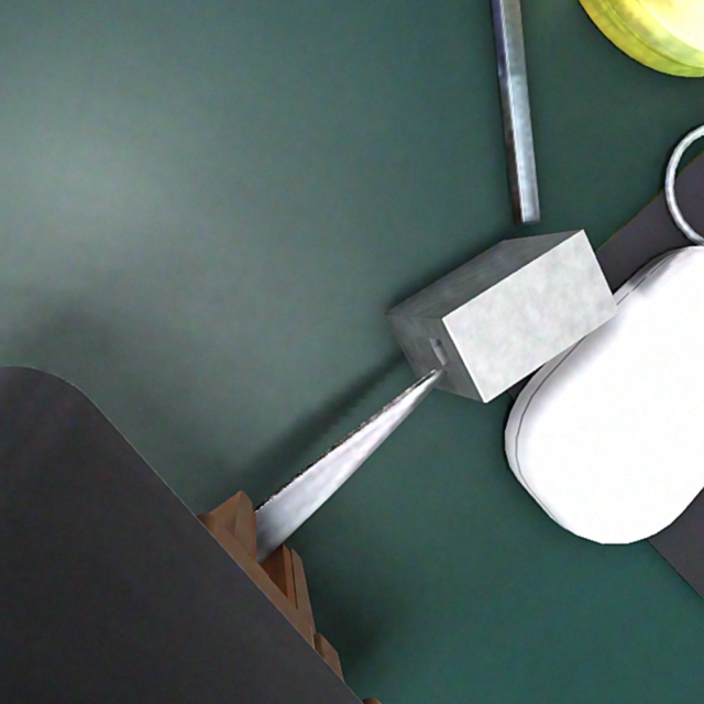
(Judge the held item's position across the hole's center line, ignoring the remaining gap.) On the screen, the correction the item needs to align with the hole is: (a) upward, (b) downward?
(a) upward
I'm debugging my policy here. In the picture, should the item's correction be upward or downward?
Upward
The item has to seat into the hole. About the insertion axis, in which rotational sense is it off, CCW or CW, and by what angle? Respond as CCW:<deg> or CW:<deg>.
CCW:10
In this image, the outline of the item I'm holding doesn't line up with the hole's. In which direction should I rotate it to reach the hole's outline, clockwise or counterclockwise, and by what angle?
Clockwise, 10°.
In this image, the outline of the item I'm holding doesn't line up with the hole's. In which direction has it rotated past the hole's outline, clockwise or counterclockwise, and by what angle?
Counterclockwise, 10°.
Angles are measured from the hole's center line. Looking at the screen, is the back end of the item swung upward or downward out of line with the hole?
downward
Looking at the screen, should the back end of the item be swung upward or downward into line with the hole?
upward
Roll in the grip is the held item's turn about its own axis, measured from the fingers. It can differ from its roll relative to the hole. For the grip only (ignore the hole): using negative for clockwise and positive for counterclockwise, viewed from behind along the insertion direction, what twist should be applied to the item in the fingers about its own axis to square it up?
-12°
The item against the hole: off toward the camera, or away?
away
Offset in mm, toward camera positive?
-3 mm
